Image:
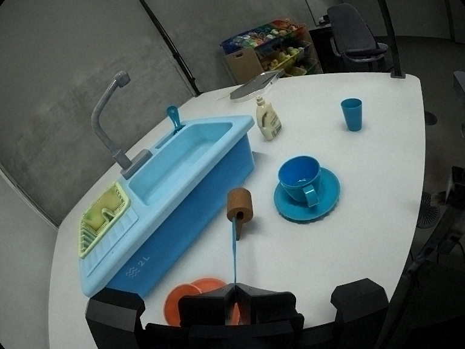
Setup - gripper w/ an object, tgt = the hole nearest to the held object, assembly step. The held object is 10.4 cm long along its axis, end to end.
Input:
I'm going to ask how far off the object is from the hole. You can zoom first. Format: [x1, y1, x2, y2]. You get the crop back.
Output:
[180, 180, 280, 280]
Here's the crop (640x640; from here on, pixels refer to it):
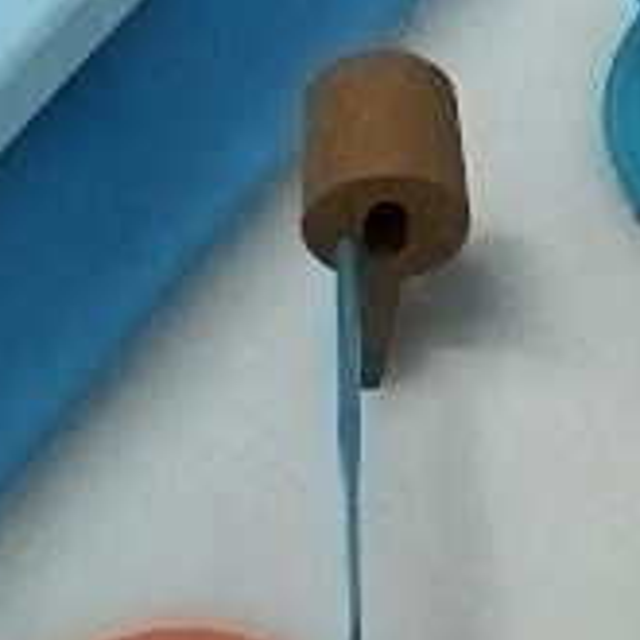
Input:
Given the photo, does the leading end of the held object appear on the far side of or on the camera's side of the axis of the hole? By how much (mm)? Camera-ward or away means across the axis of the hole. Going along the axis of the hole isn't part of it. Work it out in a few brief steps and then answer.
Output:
Leading end at (345, 243), hole at (386, 230)
Gap along the axis ≈ 1.6 mm
Pushed straight in, it lands at (345, 236)
Its miss has a component of 4.5 px away from the camera
Scale that way ≈ 3.29 px/mm
Offset = 4.5 / 3.29 = 1.4 mm
=> 1.4 mm to the far side
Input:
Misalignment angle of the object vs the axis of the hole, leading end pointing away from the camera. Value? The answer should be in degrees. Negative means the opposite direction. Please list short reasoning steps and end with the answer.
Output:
If it were straight, the object would be seen about 51° from end-on
It's seen about 52° from end-on
Its tail end leans 52 - 51 = 1° away from the camera, so its leading end points towards the camera
=> -1
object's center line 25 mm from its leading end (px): (347, 353)
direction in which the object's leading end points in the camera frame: [-0.01, -0.63, 0.78]
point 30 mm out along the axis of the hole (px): (393, 362)
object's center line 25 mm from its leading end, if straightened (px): (348, 352)
